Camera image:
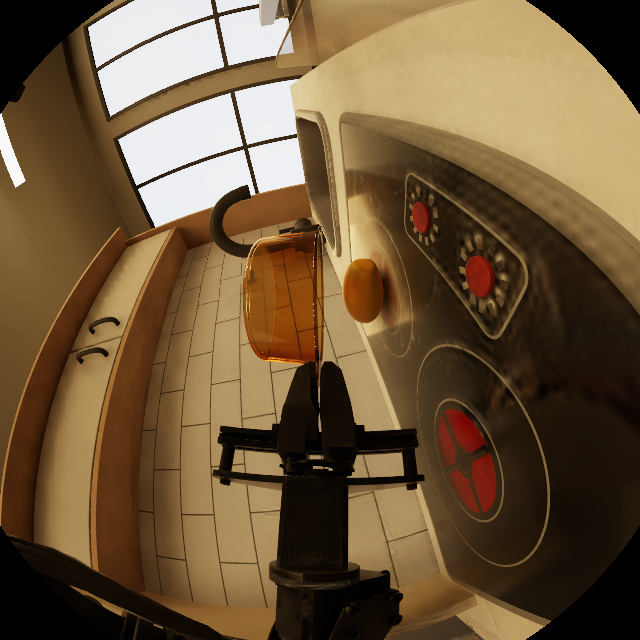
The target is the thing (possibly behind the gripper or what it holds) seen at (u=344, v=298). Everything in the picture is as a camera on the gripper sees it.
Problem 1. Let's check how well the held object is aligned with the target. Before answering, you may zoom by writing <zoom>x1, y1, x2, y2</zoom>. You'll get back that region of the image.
<zoom>210, 180, 460, 430</zoom>
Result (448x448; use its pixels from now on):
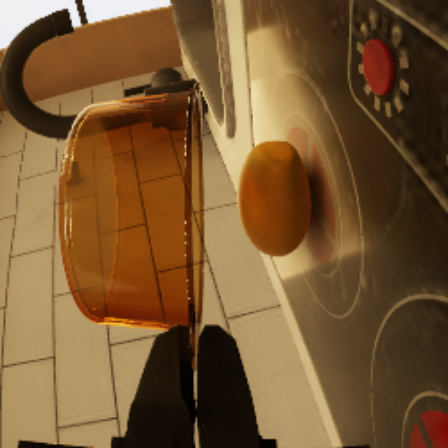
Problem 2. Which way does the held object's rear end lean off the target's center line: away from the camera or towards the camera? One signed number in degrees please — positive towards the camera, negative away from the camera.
-6
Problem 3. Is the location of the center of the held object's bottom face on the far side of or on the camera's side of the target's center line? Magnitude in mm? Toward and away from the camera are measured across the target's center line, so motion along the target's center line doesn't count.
Can't tell exactly from this view: somewhere between 17 mm to the camera's side and 1 mm to the far side. I'd look again from closer, or from another side.
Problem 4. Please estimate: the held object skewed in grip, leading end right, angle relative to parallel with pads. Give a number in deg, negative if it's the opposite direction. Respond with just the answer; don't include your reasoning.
90
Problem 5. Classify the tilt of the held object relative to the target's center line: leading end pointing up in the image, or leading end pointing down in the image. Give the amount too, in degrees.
12° down
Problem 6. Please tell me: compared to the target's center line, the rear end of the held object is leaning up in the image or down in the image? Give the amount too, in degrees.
12° up
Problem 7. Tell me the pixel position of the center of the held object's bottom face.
(199, 212)
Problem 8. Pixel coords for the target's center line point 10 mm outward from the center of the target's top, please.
(212, 218)
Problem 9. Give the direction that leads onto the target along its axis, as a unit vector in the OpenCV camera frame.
[0.97, -0.23, 0.04]
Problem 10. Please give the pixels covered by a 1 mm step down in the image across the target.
2.8
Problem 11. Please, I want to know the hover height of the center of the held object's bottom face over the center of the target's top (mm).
14
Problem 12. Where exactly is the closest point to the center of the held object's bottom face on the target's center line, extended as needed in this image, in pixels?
(201, 220)
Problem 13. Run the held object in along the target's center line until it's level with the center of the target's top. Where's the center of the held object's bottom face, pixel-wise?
(239, 203)
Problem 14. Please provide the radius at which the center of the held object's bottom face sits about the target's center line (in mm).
4
